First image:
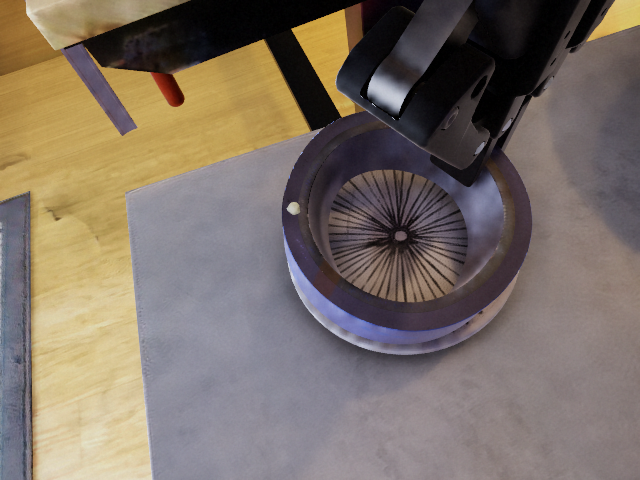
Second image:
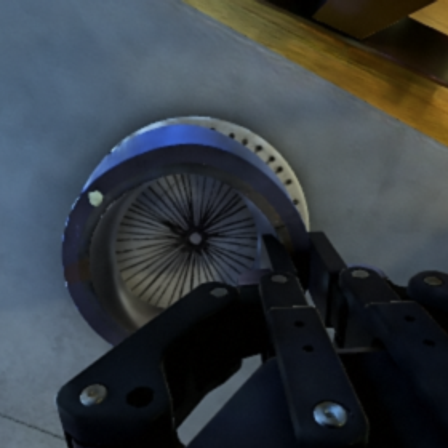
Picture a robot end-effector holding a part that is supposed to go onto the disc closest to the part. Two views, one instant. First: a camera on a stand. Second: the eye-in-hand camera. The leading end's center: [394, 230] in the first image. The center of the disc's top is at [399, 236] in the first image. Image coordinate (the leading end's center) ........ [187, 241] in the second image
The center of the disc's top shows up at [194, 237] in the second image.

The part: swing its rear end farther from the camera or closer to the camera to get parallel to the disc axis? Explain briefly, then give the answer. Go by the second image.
Leading end at [187, 241]
20 mm back along its center line: [185, 263]
If it were straight, that would be at [185, 255]
The difference has a component of 7.9 px farther from the camera
At about 2.45 px/mm, that's 7.9 / 2.45 = 3.2 mm
Its rear end leans asin(3.2 / 20) = 9° that way, so its leading end points closer to the camera
Final answer: closer
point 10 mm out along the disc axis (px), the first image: [399, 225]
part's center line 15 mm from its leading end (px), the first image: [398, 215]
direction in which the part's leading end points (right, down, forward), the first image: [0.04, 0.37, 0.93]
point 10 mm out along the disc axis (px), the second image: [193, 244]
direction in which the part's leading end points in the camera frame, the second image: [0.01, -0.45, 0.89]
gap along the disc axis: 8.4 mm
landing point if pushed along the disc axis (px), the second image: [187, 236]
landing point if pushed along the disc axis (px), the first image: [394, 239]
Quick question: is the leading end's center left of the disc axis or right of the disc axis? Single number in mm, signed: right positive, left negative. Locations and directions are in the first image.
-2.4
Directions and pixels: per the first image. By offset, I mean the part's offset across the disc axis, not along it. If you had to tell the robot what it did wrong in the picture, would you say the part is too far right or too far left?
I'd say it's too far left.
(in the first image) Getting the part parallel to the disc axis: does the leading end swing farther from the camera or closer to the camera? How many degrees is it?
7 degrees closer
